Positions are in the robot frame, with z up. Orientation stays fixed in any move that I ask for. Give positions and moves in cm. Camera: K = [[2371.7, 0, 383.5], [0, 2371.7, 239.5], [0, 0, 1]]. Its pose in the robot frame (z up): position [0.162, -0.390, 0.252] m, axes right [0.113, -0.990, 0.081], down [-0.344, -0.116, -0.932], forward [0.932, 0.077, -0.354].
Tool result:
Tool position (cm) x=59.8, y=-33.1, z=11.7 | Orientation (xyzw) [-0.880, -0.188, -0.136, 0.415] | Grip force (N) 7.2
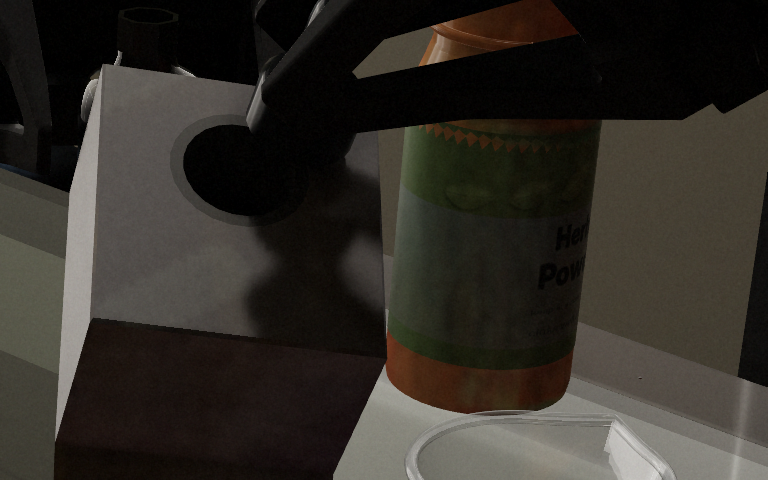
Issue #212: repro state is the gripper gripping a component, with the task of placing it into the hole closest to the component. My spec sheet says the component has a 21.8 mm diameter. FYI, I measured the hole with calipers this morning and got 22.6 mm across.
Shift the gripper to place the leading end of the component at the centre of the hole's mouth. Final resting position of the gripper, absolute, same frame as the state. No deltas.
x=59.1, y=-32.1, z=11.0
